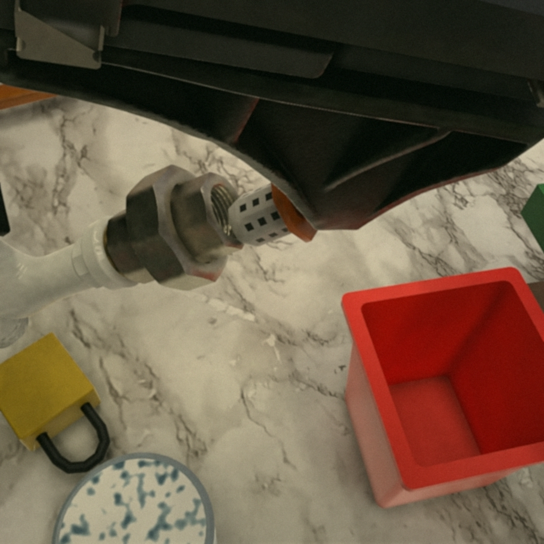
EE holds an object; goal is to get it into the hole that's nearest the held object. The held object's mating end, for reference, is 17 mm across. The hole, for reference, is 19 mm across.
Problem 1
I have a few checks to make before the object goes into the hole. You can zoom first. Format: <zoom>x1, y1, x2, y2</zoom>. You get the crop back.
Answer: <zoom>200, 160, 340, 300</zoom>
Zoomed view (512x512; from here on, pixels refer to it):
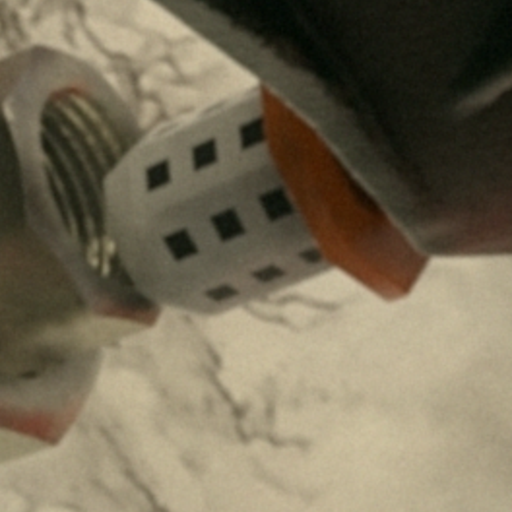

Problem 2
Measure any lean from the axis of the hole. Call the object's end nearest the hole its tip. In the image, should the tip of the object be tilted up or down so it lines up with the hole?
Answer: up

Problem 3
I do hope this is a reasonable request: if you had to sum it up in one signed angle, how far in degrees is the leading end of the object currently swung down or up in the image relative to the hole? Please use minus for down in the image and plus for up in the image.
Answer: -3°

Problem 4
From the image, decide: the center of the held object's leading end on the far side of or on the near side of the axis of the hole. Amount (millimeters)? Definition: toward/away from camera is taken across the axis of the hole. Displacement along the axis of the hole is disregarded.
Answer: Far side, 3.8 mm

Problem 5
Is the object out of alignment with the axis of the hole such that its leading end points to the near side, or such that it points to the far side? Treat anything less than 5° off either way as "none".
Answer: none

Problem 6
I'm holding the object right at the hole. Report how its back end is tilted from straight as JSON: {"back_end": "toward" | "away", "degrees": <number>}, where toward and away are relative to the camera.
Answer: {"back_end": "toward", "degrees": 2}
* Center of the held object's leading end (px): (149, 237)
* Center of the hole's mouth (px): (104, 183)
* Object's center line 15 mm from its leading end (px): (285, 179)
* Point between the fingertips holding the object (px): (392, 138)
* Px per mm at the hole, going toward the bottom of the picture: 11.1
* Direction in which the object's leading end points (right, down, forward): [-0.83, 0.31, 0.46]
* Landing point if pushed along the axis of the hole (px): (145, 239)
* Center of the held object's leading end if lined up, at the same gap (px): (108, 182)
